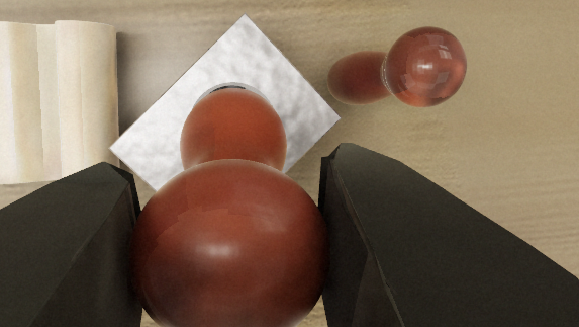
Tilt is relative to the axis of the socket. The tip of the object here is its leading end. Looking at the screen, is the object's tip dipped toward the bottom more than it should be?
No

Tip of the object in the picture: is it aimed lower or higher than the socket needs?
higher

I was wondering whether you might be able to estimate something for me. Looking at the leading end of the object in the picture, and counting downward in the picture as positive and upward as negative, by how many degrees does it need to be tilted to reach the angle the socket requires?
+17.0°

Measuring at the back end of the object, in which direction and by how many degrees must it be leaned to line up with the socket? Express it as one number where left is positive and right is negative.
-1.6°

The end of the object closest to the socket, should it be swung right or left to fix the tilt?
It should be swung left.

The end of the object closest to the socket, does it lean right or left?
It leans right.
